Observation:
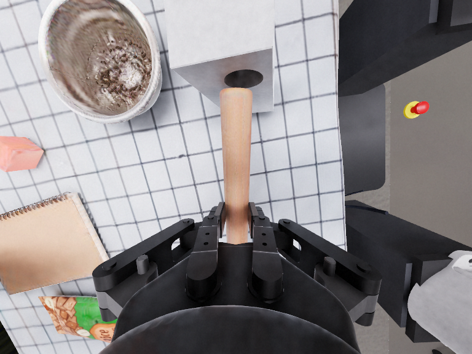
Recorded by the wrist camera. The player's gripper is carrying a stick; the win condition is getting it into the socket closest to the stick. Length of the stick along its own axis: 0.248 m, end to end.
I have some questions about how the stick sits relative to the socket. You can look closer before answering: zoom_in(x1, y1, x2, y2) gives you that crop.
zoom_in(150, 40, 320, 210)
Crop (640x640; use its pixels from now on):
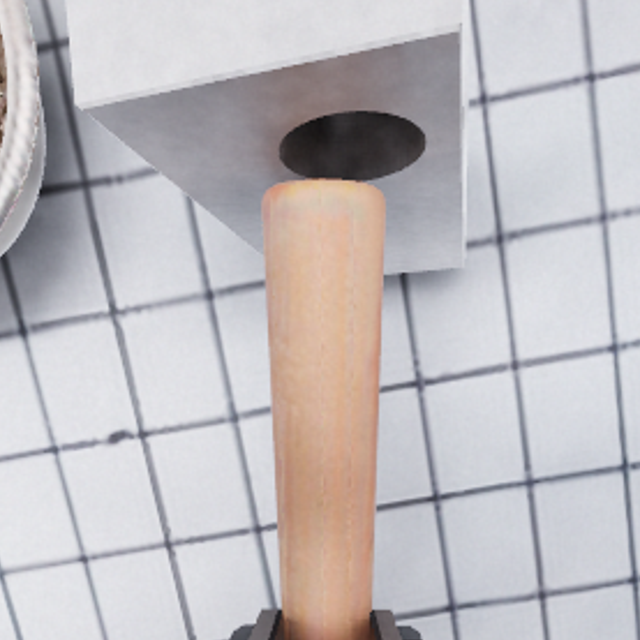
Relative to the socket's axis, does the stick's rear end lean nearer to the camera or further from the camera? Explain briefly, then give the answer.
If it were straight, the stick would be seen about 68° from end-on
It's seen about 81° from end-on
Its rear end leans 81 - 68 = 13° further from the camera, so its leading end points nearer to the camera
Answer: Further
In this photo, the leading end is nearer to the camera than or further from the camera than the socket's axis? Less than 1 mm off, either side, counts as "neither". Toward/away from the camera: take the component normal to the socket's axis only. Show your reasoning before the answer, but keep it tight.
Leading end at (322, 186), socket at (351, 151)
Gap along the axis ≈ 4.5 mm
Pushed straight in, it lands at (322, 163)
Its miss has a component of 11.0 px further from the camera
Scale that way ≈ 2.37 px/mm
Offset = 11.0 / 2.37 = 4.6 mm
Answer: Further
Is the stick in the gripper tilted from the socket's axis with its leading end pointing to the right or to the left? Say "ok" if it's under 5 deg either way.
ok
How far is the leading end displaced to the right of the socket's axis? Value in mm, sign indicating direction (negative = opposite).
-6.2
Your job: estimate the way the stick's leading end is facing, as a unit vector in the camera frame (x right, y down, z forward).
[-0.01, -0.92, -0.39]
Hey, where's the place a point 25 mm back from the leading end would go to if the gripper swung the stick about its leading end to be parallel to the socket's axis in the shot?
(325, 307)
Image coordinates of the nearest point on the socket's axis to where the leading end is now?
(351, 175)
